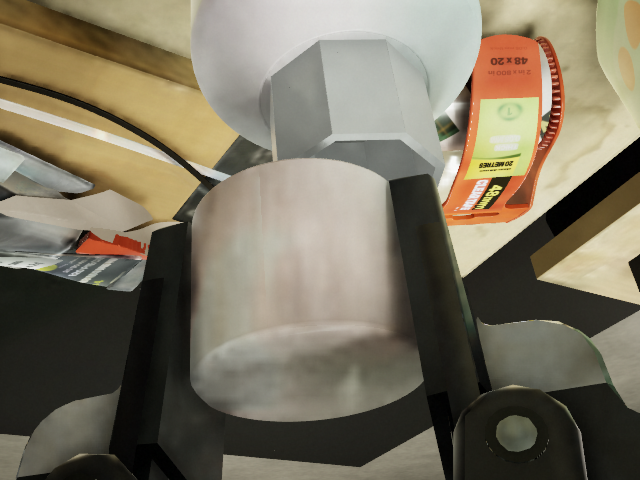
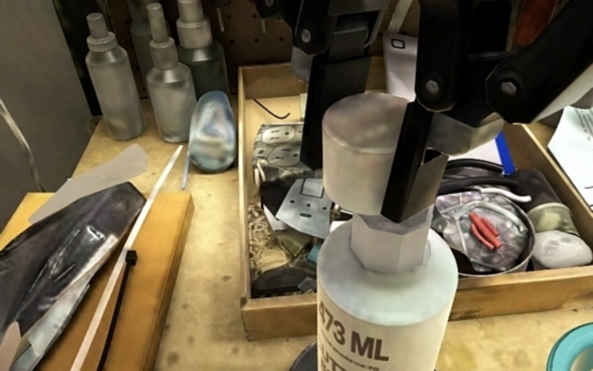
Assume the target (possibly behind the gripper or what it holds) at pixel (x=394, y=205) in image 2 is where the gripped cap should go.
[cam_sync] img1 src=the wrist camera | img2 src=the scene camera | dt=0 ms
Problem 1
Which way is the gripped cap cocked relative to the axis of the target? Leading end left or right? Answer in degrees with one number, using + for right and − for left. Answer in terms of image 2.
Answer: 1

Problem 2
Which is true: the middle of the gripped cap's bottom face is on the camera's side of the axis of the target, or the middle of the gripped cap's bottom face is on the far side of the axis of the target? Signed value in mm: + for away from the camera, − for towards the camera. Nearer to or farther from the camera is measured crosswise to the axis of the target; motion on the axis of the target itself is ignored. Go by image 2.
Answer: 6

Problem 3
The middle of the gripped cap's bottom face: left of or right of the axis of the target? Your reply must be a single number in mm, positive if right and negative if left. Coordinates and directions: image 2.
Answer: -8

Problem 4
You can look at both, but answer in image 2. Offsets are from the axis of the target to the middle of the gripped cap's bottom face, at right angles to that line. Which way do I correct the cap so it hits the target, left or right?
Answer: right
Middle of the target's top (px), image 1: [359, 189]
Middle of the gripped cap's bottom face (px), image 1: [299, 224]
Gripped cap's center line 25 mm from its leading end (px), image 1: [312, 378]
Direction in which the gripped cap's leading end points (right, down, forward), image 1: [-0.09, -0.83, 0.54]
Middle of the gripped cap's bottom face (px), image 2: [371, 182]
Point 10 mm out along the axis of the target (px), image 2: [397, 182]
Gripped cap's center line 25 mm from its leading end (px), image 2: [375, 120]
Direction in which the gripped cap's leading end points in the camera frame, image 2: [0.05, 0.76, 0.65]
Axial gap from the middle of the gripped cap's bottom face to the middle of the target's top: 4 mm
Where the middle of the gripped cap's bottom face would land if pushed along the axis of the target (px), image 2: [370, 191]
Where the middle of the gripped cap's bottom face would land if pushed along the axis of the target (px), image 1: [297, 203]
